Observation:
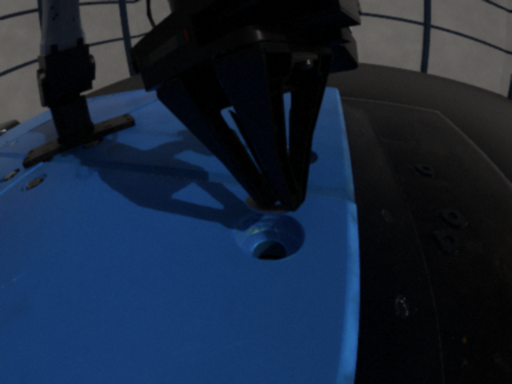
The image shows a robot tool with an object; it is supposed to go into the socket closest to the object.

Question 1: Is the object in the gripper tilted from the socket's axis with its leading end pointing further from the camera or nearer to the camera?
Nearer
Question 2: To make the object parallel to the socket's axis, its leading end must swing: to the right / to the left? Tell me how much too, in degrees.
Left, 2°
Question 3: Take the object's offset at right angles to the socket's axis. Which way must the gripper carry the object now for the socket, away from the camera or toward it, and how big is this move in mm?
Toward the camera, 5.9 mm.
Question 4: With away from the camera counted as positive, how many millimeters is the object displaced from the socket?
5.9 mm
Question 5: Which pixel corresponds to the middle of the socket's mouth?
(270, 233)
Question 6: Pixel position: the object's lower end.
(272, 202)
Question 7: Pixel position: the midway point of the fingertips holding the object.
(282, 200)
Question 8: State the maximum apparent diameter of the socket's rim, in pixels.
68 px
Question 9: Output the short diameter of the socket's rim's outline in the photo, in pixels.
47 px
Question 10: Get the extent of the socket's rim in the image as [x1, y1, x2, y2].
[236, 212, 304, 259]
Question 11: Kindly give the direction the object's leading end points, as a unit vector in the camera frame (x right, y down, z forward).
[0.06, 0.93, 0.37]
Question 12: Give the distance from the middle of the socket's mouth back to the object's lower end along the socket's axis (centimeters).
1.84 cm
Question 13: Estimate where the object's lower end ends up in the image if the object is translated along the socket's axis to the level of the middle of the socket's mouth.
(272, 226)
